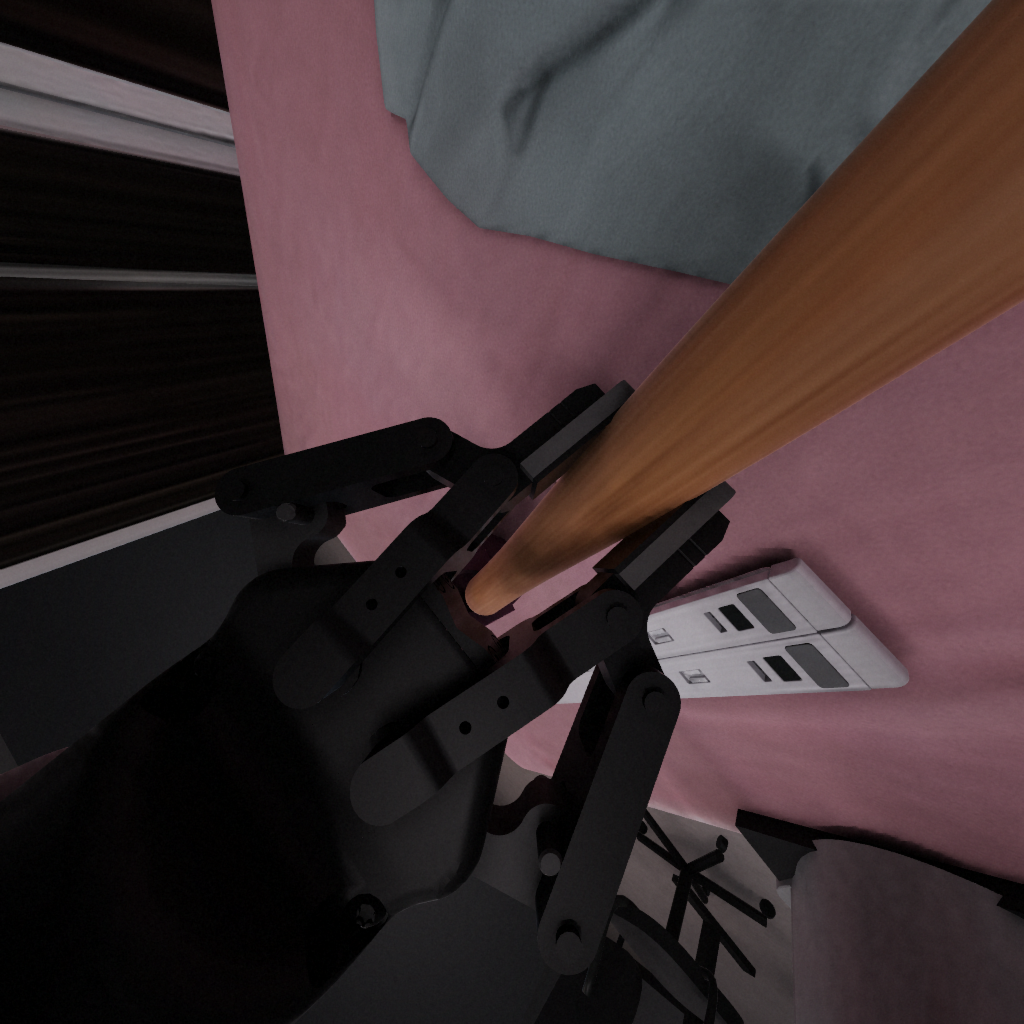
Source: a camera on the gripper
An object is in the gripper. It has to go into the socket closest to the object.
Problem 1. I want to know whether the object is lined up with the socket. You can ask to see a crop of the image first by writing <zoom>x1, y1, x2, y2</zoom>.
<zoom>430, 540, 560, 670</zoom>
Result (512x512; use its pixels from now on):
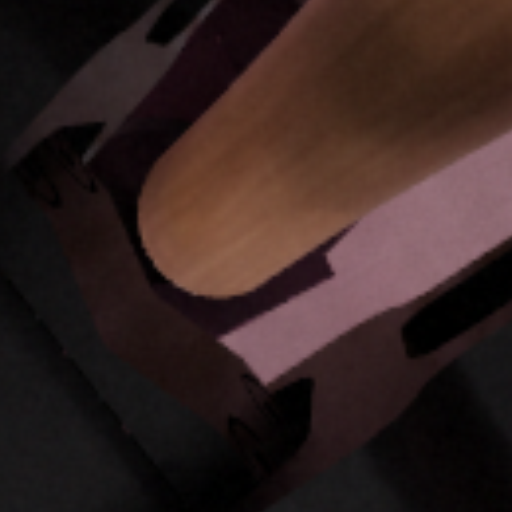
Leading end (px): [213, 217]
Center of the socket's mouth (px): [158, 198]
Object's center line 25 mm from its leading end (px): [260, 179]
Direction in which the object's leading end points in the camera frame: [-0.36, 0.45, 0.82]
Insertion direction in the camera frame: [-0.27, 0.38, 0.88]
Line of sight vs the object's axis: 21°
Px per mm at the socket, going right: 5.8
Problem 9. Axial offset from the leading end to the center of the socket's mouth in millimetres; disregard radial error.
Can't tell exactly from nearly end-on: probably 0 to 17 mm. A look from the side would help.
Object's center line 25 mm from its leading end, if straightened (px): [246, 192]
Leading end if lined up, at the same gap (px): [162, 194]
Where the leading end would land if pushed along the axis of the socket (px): [208, 220]
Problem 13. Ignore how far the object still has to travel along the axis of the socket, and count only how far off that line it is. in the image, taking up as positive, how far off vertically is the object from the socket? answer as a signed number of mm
-3.5 mm
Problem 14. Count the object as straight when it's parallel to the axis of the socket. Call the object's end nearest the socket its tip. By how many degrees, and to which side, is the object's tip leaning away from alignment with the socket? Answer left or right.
5 degrees, left
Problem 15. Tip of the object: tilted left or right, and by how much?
Left by 5°
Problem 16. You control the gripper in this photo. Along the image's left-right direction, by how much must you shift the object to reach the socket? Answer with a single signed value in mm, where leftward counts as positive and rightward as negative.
+9.0 mm
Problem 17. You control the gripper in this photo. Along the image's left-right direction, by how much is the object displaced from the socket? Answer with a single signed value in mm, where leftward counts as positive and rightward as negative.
-9.0 mm
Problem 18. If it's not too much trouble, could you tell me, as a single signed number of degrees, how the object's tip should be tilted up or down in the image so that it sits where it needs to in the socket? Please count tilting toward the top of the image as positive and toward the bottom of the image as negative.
+5°
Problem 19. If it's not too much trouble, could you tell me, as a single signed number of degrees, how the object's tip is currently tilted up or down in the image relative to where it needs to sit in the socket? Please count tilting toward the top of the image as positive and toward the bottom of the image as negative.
-5°
